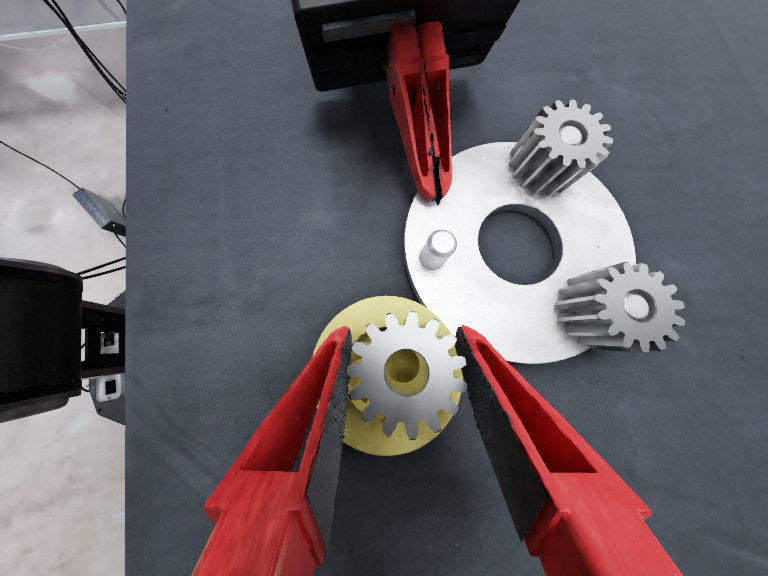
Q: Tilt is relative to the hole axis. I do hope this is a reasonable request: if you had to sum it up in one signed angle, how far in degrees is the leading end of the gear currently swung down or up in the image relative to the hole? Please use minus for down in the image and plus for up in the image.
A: -2°
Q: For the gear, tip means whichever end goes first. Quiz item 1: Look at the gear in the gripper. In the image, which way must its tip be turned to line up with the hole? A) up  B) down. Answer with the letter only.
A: A
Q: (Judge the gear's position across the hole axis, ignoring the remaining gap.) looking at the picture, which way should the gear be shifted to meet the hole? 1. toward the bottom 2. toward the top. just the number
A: 1
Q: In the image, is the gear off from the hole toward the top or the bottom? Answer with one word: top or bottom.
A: top
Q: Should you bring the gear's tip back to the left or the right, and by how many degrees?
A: The left, 3°
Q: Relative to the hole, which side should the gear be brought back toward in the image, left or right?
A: Left
